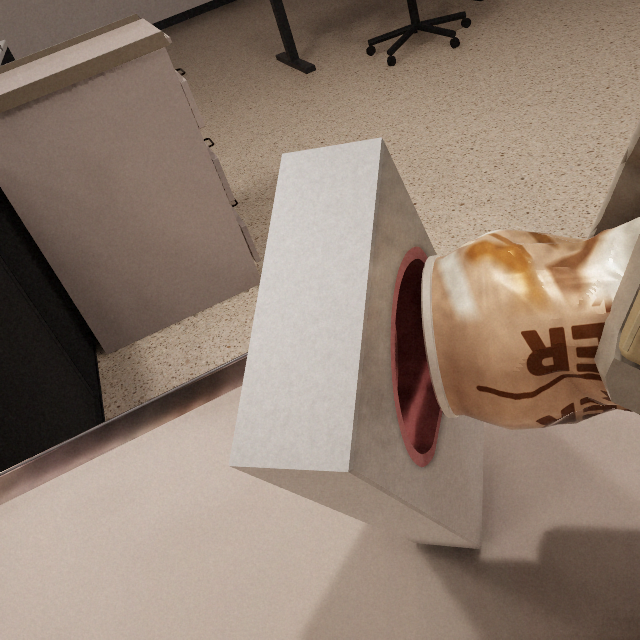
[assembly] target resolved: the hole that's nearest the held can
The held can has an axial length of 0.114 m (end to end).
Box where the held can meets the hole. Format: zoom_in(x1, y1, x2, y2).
zoom_in(270, 150, 640, 520)
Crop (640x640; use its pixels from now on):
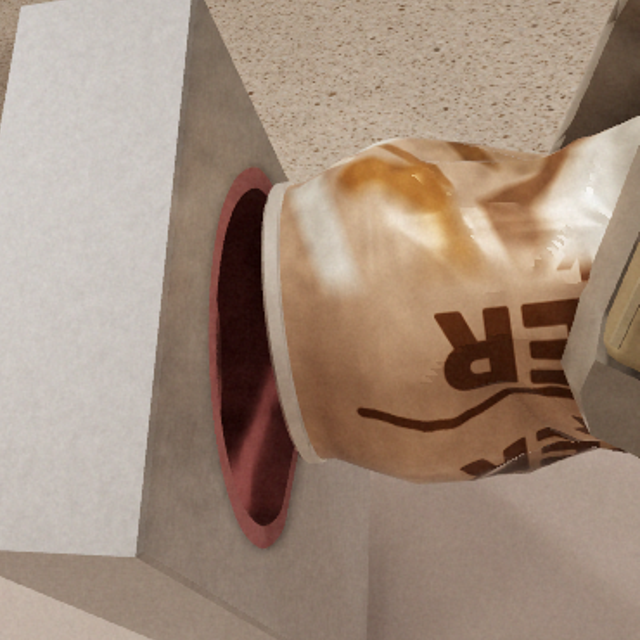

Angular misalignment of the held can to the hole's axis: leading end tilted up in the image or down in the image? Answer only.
Down

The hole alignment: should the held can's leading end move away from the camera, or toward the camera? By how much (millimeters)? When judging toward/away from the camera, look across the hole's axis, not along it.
Toward, 5.0 mm

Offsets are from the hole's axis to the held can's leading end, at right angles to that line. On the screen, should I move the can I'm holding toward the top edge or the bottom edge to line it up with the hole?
bottom

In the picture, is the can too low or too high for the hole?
It's too high in the picture.

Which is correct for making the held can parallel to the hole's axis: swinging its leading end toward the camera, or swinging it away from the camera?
Away

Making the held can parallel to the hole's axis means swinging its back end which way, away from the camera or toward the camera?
Toward
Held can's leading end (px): x=294, y=322
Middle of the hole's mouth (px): x=264, y=354
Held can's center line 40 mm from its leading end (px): x=511, y=298
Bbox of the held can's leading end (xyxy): [260, 184, 321, 463]
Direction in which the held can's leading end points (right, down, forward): [-0.93, 0.12, 0.36]
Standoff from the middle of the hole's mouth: 5.0 mm
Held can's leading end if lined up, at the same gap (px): x=289, y=354
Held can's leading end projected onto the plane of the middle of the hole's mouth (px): x=269, y=323
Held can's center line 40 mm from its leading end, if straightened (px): x=512, y=314
